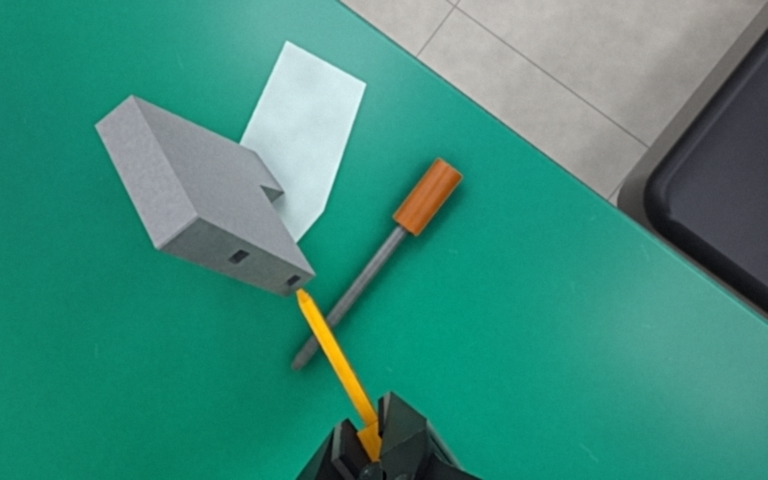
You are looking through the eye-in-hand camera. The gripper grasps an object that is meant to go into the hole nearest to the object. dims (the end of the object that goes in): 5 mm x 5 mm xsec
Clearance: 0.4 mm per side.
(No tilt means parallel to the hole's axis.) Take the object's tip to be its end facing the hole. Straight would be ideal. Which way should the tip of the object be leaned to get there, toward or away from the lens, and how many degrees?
Away from the lens, 6°
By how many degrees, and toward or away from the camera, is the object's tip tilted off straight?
6 degrees, toward the camera.
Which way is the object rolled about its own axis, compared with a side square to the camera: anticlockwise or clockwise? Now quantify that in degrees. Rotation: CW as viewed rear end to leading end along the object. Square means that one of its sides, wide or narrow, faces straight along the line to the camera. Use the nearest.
Hard to tell from this view: probably between 5 deg clockwise and 29 deg anticlockwise. I'd look again from closer, or from another side.
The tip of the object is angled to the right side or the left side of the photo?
It is angled to the right side.
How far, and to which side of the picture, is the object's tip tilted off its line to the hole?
2° to the right
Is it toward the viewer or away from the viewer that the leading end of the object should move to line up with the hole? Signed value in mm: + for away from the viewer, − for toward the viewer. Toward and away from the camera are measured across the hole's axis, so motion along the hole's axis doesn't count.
0
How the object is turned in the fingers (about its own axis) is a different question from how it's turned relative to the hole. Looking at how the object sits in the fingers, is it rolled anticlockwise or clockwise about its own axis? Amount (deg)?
Can't tell exactly from this view: somewhere between 15 deg clockwise and 19 deg anticlockwise. I'd look again from closer, or from another side.
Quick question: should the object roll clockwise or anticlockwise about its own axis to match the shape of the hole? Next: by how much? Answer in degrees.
Can't tell exactly from this view: somewhere between 2 deg anticlockwise and 36 deg anticlockwise. I'd look again from closer, or from another side.
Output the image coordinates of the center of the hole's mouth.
[292, 280]
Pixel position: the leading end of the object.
[299, 290]
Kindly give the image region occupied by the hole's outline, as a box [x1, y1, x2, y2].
[282, 274, 301, 286]
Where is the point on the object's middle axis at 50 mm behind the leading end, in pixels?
[367, 412]
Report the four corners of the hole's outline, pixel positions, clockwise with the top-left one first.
[282, 283], [294, 274], [301, 277], [289, 286]
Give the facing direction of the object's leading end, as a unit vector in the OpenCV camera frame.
[-0.51, -0.80, 0.31]
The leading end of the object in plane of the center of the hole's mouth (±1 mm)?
no
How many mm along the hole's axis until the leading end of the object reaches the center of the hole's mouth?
5 mm
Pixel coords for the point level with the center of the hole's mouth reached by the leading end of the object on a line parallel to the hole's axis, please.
[293, 280]
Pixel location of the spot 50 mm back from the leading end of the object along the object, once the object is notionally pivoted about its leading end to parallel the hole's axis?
[370, 408]
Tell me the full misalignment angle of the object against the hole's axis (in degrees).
6 deg
